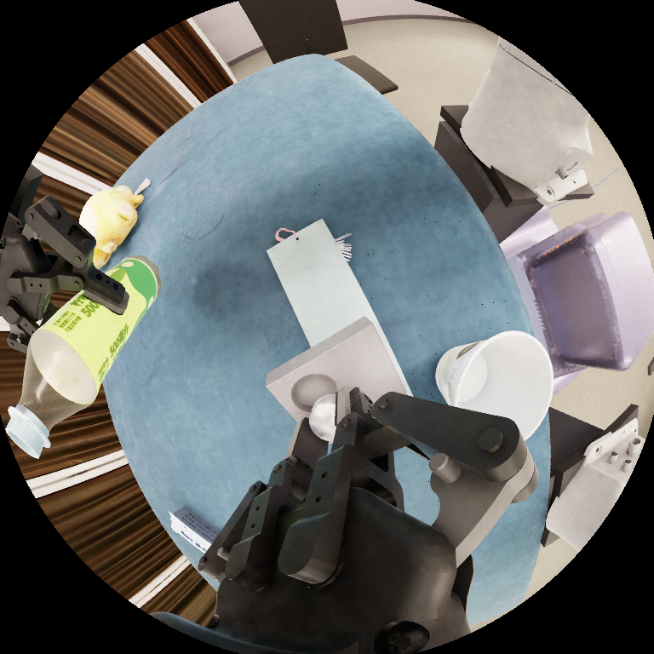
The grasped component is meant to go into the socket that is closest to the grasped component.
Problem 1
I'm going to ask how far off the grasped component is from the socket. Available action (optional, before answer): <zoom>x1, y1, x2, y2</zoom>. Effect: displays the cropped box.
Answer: <zoom>240, 320, 390, 470</zoom>
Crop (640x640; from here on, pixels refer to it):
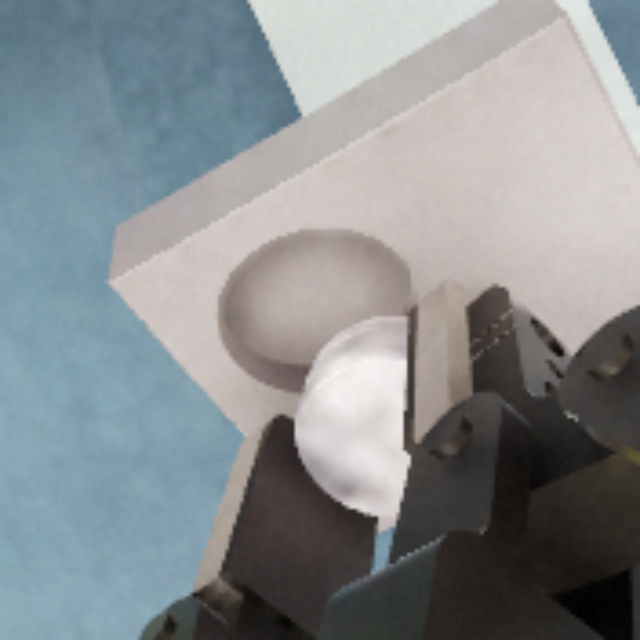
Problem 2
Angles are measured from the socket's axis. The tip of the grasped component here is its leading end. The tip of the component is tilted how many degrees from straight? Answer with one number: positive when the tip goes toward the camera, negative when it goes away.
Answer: -16.2°
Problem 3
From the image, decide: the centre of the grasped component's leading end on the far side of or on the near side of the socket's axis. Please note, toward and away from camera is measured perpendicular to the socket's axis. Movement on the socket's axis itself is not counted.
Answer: far side
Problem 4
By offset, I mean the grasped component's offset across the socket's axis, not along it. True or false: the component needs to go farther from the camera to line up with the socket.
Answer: False
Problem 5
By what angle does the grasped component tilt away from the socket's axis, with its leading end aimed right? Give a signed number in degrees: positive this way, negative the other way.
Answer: 14.0
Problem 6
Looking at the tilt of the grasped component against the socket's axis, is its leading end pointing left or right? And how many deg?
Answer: 14.0 deg right
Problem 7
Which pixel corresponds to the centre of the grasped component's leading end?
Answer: [401, 401]
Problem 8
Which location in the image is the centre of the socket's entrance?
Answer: [319, 315]
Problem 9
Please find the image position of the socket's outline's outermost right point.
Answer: [419, 292]
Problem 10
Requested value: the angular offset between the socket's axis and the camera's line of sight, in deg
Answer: 36.0
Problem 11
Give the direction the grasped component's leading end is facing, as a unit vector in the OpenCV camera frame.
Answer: [0.14, -0.11, 0.98]
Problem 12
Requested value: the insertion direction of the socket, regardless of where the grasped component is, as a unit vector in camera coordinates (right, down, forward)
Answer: [-0.15, -0.32, 0.93]
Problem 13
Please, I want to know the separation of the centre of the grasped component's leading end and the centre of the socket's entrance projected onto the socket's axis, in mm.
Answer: 10.1
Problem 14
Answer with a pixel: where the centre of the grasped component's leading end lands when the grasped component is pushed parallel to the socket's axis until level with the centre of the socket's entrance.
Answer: [389, 360]
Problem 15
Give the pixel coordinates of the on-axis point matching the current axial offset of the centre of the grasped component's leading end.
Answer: [327, 356]
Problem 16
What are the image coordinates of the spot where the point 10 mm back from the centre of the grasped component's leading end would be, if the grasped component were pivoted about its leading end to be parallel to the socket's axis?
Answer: [414, 446]
